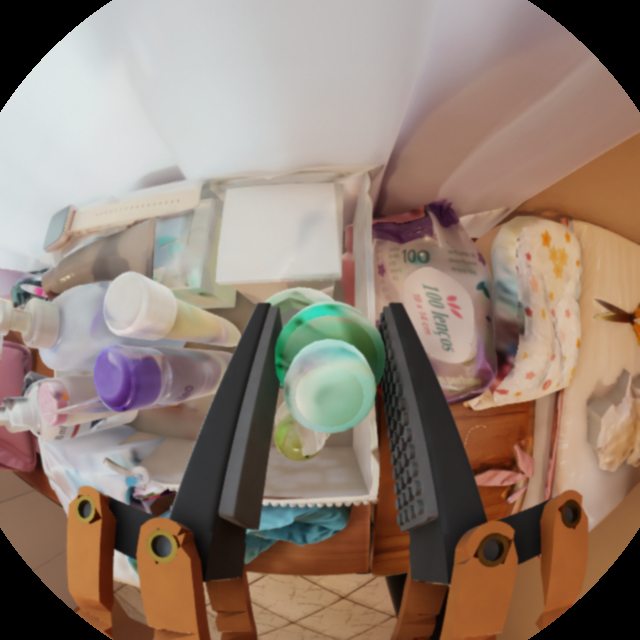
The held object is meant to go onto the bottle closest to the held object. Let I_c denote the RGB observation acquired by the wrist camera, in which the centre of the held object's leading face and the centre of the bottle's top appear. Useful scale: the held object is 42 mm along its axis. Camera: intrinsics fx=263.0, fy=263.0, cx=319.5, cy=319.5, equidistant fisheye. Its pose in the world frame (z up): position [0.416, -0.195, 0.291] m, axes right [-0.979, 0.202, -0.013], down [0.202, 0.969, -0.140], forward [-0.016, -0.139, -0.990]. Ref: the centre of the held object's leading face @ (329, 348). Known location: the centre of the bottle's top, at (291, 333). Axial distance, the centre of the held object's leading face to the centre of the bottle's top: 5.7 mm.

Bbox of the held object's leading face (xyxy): [282, 300, 377, 392]
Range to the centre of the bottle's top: 10.0 cm
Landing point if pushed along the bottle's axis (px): (329, 348)

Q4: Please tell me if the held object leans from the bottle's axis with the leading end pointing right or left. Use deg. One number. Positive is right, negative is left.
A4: 1.5

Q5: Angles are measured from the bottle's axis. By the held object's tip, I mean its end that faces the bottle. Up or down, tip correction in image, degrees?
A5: Down 15.4°

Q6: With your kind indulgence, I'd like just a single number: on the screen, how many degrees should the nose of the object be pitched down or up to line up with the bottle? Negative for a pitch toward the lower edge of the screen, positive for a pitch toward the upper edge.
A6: -15.4°

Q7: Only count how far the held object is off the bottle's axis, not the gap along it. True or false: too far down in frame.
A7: True

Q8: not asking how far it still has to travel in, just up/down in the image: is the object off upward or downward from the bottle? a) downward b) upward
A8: a

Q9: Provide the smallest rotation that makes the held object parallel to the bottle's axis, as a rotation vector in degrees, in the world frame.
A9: [15, -5, 0]

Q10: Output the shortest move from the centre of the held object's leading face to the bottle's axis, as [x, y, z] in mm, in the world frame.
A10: [12.8, -8.6, 0.0]

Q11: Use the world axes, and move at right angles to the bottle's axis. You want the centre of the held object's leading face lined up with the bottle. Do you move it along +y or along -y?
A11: -y
